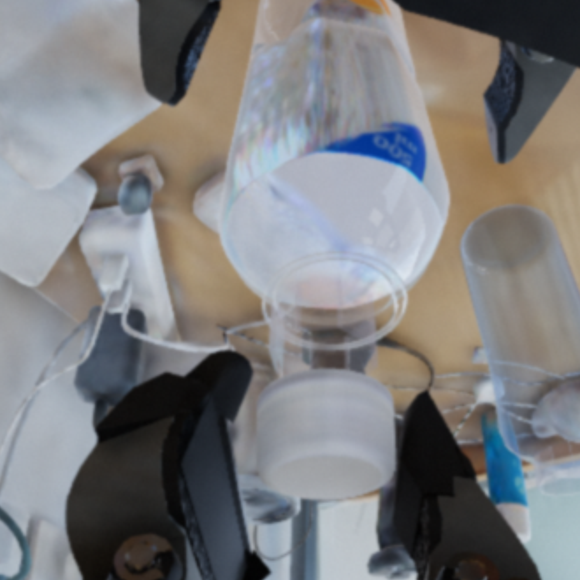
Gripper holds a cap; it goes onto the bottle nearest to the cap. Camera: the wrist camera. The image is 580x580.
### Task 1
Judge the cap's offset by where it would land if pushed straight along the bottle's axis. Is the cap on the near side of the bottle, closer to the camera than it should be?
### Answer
No
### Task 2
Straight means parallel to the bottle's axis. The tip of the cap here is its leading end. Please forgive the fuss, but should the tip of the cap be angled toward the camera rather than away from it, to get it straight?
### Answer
No
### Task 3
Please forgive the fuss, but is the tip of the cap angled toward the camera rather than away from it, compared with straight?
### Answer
Yes
